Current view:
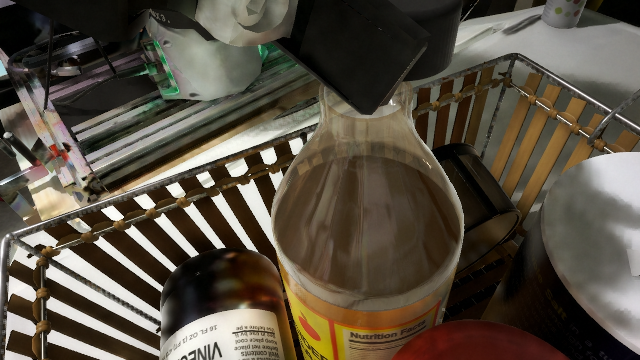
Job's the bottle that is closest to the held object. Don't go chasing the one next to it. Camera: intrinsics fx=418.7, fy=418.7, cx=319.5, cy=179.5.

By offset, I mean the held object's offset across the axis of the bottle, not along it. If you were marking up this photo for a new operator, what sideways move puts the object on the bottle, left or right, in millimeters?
Left, 5.2 mm
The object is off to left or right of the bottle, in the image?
Right
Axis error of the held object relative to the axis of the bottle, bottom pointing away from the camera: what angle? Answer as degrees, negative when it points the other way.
-5
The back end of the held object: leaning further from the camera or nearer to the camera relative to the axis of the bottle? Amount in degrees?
further, 5°
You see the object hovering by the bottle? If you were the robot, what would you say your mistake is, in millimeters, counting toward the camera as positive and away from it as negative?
+4.4 mm
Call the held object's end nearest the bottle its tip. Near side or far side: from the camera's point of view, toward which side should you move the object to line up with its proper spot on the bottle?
Far side
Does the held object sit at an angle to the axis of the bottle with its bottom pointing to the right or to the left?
left
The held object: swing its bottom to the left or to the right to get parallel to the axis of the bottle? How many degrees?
right, 3°
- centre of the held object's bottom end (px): [388, 50]
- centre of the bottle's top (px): [366, 90]
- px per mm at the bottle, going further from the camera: 2.2
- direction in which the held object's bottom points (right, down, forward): [0.00, 0.73, 0.68]
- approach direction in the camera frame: [0.06, 0.67, 0.74]
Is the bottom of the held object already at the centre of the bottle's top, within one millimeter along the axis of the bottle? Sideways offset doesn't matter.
no
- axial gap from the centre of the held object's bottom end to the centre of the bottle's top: 14.9 mm
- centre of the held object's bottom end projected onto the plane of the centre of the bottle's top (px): [385, 101]
